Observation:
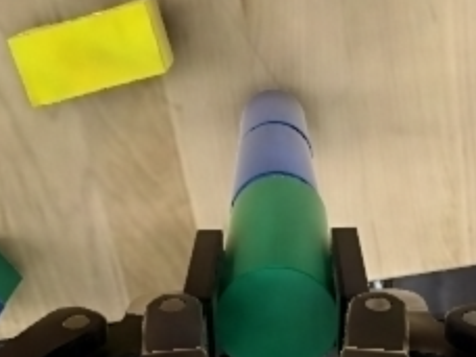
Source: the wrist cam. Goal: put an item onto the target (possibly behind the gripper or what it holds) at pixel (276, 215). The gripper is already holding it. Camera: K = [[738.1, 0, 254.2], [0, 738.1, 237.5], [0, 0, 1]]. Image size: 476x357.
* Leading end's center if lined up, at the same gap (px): [277, 227]
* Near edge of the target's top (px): [274, 170]
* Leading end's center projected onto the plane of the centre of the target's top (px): [278, 208]
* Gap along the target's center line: 0.0102 m

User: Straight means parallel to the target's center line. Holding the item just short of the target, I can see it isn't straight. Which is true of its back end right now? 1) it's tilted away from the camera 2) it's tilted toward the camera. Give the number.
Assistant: 1

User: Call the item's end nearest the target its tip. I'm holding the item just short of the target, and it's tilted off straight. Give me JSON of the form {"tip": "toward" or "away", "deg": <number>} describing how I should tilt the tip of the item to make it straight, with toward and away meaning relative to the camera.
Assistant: {"tip": "away", "deg": 2}

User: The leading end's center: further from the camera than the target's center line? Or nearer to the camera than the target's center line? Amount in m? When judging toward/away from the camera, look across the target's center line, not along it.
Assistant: 0.0024 m nearer

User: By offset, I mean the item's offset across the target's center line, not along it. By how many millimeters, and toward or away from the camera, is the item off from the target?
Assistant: 2.4 mm toward the camera.
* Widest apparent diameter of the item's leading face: 97 px
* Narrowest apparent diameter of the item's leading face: 88 px
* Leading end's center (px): [278, 220]

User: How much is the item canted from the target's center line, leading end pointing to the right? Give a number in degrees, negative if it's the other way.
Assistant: 2

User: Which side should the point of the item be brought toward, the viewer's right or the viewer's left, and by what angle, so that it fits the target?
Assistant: The viewer's left, 2°
